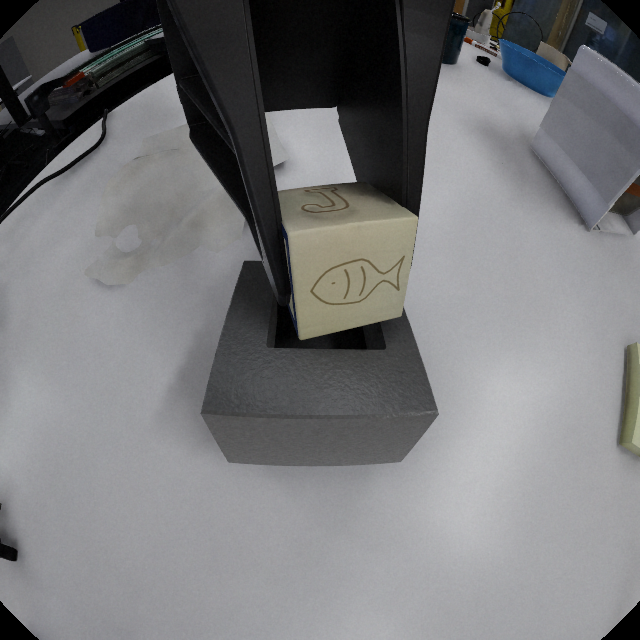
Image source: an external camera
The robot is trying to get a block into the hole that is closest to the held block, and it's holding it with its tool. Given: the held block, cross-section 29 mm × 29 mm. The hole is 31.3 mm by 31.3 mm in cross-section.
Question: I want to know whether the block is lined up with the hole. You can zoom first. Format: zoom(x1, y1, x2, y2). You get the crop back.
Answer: zoom(170, 140, 440, 410)
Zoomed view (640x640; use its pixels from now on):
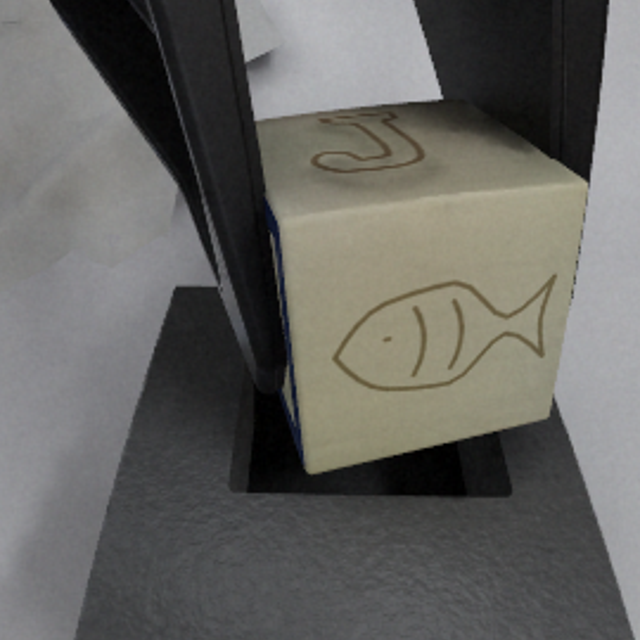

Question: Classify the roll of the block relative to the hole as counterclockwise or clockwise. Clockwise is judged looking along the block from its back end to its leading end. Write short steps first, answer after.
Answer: Across its leading end, its midline runs from (278, 394) to (498, 349)
Matched to the hole, that would run from (275, 375) to (507, 366)
So it's rolled about 15° counterclockwise
Answer: Counterclockwise

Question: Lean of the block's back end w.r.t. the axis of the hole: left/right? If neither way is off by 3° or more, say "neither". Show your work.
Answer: Leading end at (392, 370)
20 mm back along its center line: (392, 223)
If it were straight, that would be at (410, 224)
The difference has a component of 17.5 px left
At about 9.35 px/mm, that's 17.5 / 9.35 = 1.9 mm
Its back end leans asin(1.9 / 20) = 5° that way, so its leading end points right
Answer: Left

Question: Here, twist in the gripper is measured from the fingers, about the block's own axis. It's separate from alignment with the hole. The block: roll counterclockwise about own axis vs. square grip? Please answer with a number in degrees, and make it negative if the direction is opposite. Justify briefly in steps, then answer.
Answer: Across its leading end, its midline runs from (278, 394) to (498, 349)
Square in the fingers, that would run from (277, 391) to (500, 351)
So it's rolled about 2° counterclockwise
Answer: +2

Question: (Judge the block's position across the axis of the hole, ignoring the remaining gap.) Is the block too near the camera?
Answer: No

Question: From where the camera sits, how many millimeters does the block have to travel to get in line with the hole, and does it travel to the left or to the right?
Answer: 2.7 mm, to the left

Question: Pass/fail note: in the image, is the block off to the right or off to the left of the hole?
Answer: Off to the right

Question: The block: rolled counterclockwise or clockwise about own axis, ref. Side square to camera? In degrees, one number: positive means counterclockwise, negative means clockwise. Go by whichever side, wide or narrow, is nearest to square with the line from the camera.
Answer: +19

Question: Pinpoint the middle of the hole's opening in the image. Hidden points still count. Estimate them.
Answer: (367, 400)

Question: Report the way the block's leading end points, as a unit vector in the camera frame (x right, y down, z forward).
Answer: [0.03, 0.74, 0.67]

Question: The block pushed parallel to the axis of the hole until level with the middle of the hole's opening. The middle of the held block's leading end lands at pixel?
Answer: (390, 388)

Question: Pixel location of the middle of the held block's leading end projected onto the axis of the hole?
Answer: (369, 382)
